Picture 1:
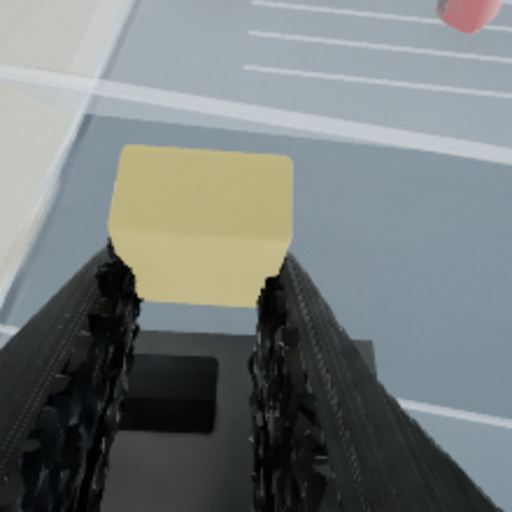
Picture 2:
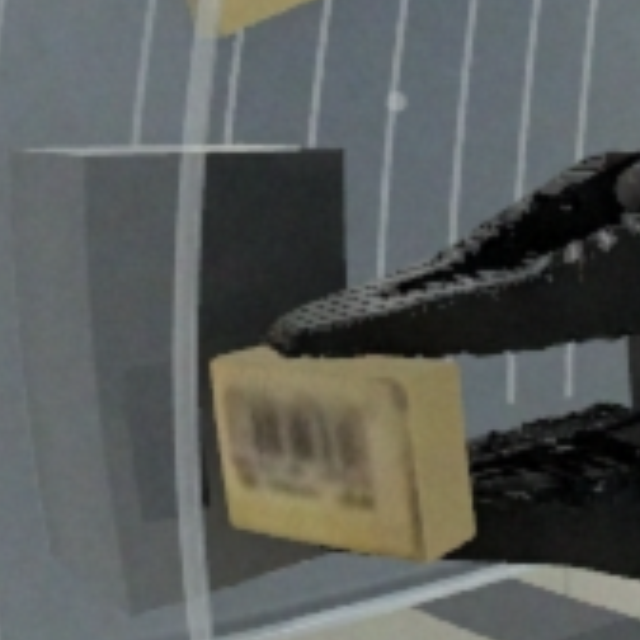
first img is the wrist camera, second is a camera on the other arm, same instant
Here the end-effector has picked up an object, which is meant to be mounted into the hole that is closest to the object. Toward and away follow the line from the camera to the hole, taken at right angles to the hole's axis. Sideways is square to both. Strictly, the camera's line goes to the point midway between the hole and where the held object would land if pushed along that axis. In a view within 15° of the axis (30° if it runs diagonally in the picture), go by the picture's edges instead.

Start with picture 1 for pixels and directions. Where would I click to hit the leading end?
[201, 268]
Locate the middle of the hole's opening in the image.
[153, 391]
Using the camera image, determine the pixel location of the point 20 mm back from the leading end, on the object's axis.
[202, 224]
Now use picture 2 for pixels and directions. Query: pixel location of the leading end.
[245, 434]
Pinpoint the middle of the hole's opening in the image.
[167, 441]
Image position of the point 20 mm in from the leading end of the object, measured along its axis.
[362, 452]
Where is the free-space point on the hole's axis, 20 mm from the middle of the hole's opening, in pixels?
[229, 470]
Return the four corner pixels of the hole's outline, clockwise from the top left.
[122, 369], [194, 357], [211, 507], [142, 525]
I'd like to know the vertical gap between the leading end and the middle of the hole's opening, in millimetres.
33.7
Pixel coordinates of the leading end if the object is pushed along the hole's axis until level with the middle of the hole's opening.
[136, 389]
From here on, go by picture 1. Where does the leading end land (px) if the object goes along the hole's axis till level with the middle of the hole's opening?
[201, 367]
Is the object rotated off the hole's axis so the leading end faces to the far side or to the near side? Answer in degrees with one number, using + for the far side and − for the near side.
15.4
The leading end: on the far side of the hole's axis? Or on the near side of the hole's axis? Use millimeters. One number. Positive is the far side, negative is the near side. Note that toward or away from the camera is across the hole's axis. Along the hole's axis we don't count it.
3.0
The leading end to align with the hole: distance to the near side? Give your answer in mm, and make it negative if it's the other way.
3.0
